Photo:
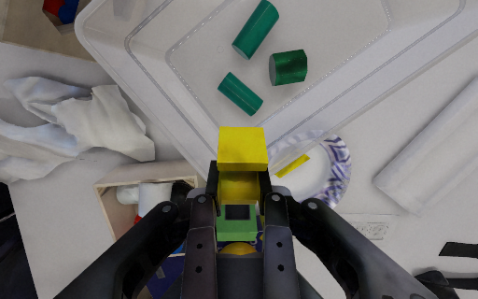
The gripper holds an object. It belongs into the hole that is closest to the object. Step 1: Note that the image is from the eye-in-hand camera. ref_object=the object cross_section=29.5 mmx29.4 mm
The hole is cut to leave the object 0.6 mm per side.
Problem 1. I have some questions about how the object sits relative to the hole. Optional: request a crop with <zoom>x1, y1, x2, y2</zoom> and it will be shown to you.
<zoom>130, 70, 340, 280</zoom>
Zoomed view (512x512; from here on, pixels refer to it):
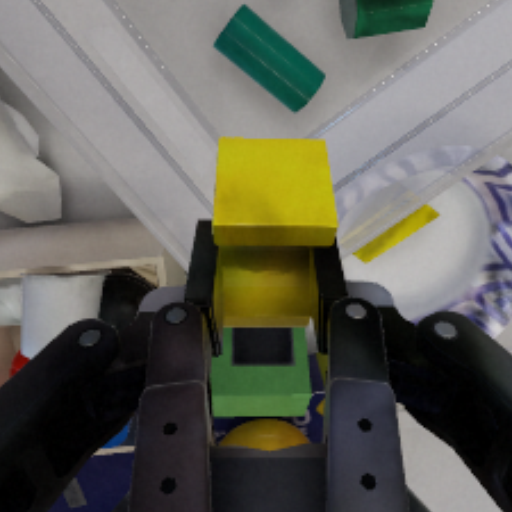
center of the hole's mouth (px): x=262, y=335
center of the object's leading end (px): x=264, y=287
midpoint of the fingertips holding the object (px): x=266, y=244
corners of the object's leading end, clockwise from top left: x=224, y=251, x=302, y=251, x=308, y=327, x=220, y=327
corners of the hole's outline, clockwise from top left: x=234, y=309, x=288, y=309, x=292, y=363, x=233, y=363
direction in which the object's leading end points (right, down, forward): [-0.05, 0.63, 0.77]
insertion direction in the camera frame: [-0.06, 0.68, 0.73]
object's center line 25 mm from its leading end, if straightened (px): x=268, y=244
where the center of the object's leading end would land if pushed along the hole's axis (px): x=254, y=381

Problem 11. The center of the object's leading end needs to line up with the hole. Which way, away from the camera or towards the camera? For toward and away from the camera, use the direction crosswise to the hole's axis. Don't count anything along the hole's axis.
away

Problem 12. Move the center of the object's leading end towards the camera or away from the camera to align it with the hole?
away

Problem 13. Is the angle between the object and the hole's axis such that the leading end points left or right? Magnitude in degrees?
0°

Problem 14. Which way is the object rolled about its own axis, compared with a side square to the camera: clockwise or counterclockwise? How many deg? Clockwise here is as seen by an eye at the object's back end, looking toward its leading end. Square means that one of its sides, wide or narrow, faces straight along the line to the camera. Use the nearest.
6° counterclockwise

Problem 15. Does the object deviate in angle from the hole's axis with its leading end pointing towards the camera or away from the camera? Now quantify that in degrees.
4° away
